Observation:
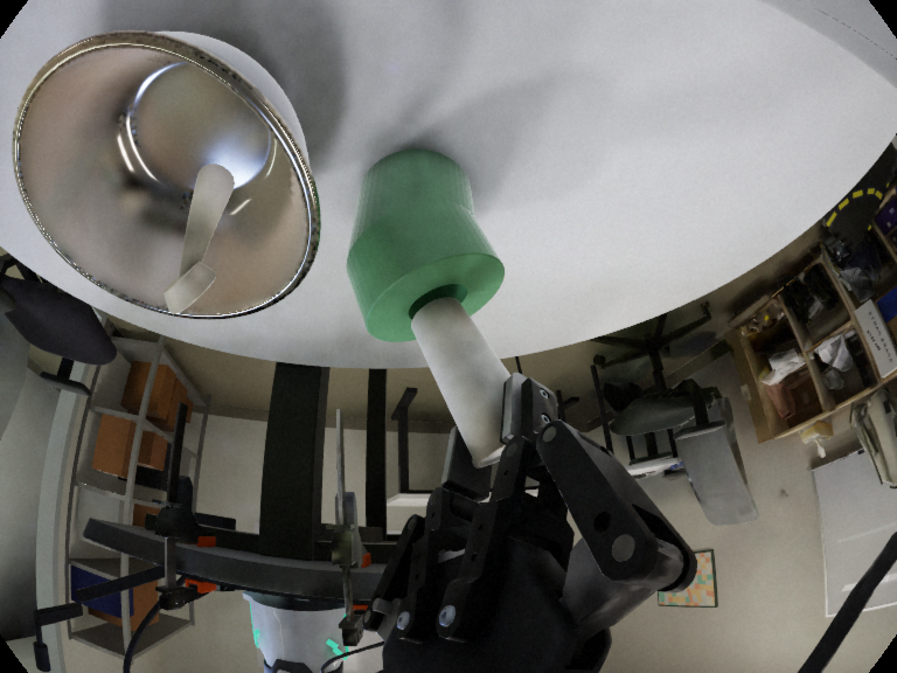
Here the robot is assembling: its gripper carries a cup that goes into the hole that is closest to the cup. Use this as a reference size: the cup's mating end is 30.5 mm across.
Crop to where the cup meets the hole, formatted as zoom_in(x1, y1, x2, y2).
zoom_in(300, 280, 530, 510)
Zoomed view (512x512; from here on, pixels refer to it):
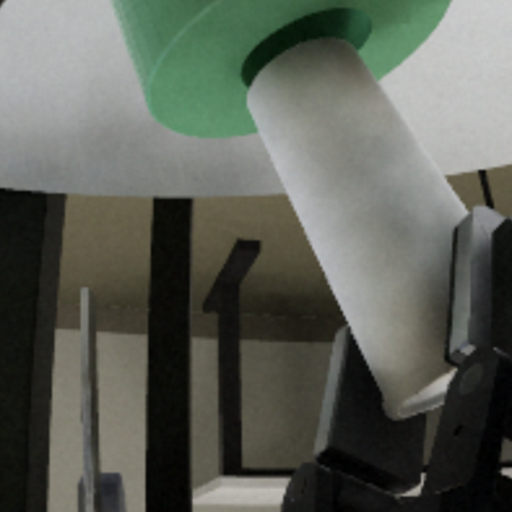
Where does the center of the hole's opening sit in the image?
(307, 51)
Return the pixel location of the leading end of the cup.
(302, 79)
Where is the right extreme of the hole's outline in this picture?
(371, 21)
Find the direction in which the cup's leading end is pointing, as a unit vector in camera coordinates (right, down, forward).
[-0.44, -0.77, 0.47]
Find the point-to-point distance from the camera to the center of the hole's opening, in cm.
19.6 cm
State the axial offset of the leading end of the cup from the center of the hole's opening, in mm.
6.2 mm
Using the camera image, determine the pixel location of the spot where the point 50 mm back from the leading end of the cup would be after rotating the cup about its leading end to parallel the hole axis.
(393, 273)
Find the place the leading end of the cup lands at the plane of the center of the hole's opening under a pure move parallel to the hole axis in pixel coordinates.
(292, 57)
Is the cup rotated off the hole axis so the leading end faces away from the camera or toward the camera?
away
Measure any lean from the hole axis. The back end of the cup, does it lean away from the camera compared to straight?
No
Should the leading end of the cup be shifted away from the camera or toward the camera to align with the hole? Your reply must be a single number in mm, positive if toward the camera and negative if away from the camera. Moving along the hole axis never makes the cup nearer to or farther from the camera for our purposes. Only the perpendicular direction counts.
-0.7
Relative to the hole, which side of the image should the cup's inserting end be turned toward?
Right
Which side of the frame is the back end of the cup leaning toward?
Right
